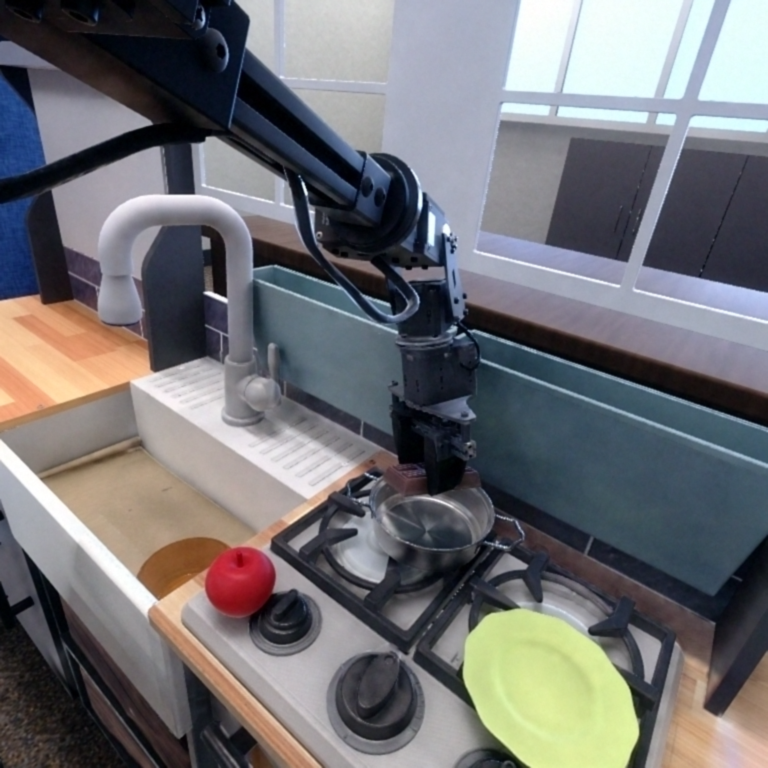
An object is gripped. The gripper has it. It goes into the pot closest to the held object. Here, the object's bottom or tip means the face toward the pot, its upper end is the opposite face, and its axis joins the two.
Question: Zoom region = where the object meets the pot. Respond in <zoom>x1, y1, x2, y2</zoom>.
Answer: <zoom>350, 390, 620, 660</zoom>
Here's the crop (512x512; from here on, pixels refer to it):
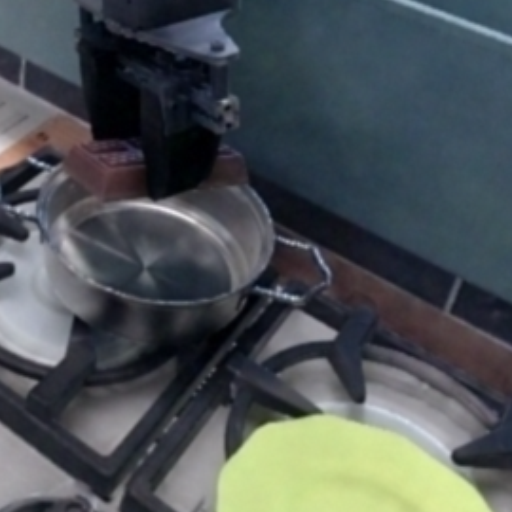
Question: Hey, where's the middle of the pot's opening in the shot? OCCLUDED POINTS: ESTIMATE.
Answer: (154, 214)
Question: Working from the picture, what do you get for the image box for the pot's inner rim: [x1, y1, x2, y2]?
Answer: [39, 142, 269, 302]
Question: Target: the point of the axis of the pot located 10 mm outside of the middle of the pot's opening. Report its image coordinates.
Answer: (158, 195)
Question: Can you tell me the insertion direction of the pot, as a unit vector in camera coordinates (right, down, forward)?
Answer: [-0.10, 0.88, 0.46]
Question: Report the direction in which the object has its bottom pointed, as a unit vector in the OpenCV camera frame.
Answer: [-0.10, 0.98, 0.19]
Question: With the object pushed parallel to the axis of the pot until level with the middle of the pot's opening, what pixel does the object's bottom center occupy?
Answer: (145, 228)
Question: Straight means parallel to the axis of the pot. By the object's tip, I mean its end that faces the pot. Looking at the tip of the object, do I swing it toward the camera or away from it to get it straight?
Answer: Away
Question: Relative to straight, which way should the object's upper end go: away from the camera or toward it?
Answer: Its upper end should go toward the camera.
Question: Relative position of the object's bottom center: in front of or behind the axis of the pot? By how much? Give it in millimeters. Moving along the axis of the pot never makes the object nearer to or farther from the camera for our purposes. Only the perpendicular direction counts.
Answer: In front, 10 mm
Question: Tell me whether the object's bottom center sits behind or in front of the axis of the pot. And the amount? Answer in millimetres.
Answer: In front, 10 mm
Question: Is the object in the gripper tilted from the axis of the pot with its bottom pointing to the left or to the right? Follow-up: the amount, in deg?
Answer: Right, 3 degrees
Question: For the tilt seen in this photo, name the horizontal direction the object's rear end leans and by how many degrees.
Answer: Left, 3°
